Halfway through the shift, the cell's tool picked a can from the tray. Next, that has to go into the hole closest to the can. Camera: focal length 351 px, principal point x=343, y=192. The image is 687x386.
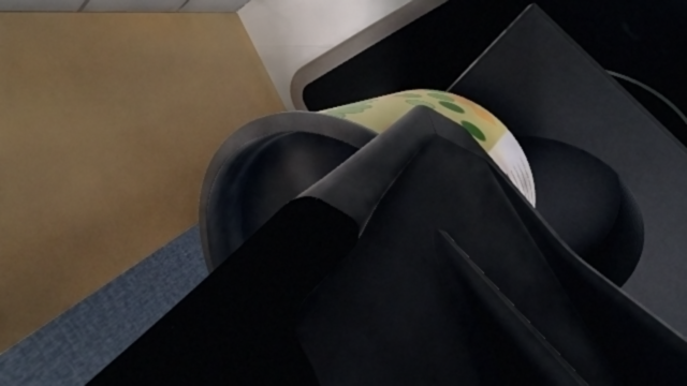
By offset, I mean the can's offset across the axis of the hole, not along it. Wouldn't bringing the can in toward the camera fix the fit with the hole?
No
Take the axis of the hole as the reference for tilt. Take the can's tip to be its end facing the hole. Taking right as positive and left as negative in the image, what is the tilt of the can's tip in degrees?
9°
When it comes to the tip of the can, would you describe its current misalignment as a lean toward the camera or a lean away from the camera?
Away
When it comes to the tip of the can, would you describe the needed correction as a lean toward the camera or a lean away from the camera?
Toward
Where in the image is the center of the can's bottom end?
x=419, y=195
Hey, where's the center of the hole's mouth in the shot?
x=509, y=238
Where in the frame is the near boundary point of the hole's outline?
x=541, y=137
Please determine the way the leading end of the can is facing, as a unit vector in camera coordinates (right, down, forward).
[0.53, -0.32, 0.79]
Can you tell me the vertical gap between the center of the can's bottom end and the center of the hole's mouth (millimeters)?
7.7 mm
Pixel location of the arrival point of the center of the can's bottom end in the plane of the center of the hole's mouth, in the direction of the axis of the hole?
x=424, y=185
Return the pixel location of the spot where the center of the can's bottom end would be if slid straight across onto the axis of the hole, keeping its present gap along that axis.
x=508, y=251
